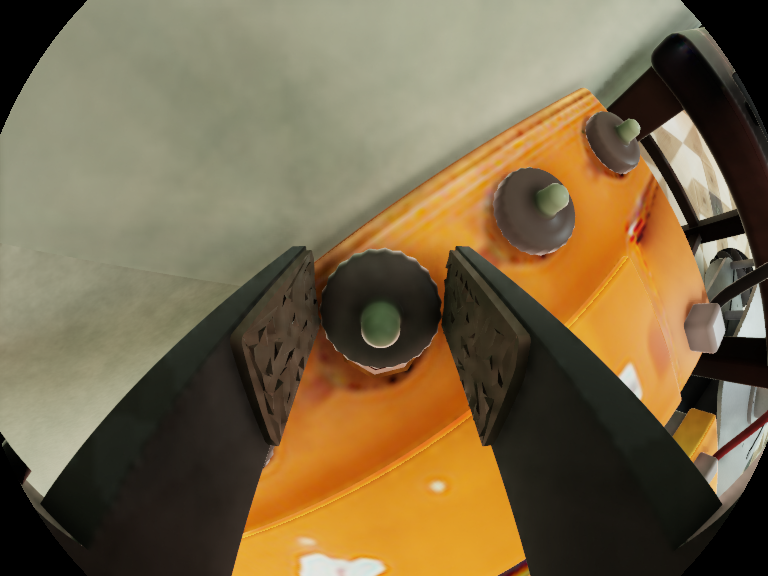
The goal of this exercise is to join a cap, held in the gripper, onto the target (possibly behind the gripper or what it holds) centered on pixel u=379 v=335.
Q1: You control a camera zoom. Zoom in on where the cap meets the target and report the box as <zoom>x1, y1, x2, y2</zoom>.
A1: <zoom>230, 200, 460, 430</zoom>
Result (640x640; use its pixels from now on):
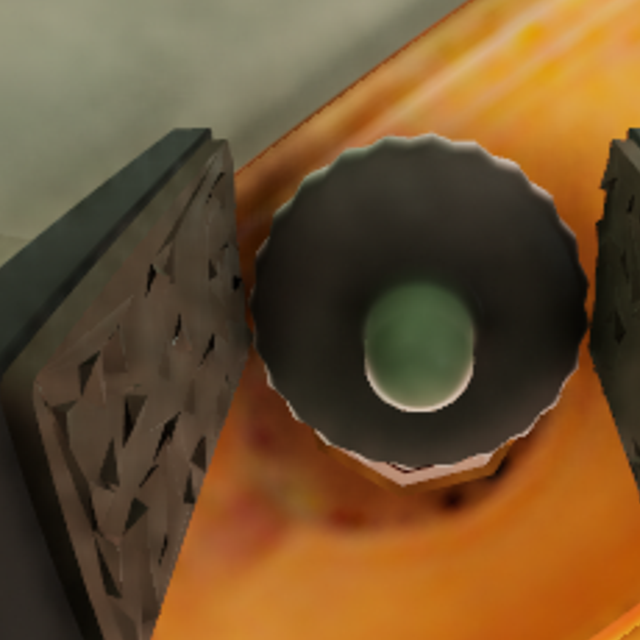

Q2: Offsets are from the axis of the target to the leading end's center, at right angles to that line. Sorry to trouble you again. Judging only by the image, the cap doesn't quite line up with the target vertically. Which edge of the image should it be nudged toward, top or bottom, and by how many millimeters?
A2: Bottom, 9.9 mm

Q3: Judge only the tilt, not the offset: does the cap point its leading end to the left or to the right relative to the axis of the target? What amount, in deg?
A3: left, 1.1°

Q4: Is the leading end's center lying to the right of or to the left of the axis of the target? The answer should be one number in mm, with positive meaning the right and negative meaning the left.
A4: 0.4

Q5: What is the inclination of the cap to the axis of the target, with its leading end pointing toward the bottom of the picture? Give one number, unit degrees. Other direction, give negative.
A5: -15.5

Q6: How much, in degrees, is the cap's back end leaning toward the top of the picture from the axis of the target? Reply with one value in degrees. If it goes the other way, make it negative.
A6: -15.5

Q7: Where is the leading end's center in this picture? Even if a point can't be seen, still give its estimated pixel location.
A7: [419, 293]

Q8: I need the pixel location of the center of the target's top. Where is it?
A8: [416, 375]

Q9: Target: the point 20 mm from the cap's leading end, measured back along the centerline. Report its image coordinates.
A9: [419, 354]

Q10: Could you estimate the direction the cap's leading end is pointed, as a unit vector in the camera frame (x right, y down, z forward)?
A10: [-0.01, -0.20, 0.98]

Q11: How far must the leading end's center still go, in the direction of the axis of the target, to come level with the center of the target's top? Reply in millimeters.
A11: Unclear from nearly end-on: roughly 5 to 16 mm. A look from the side would settle it.
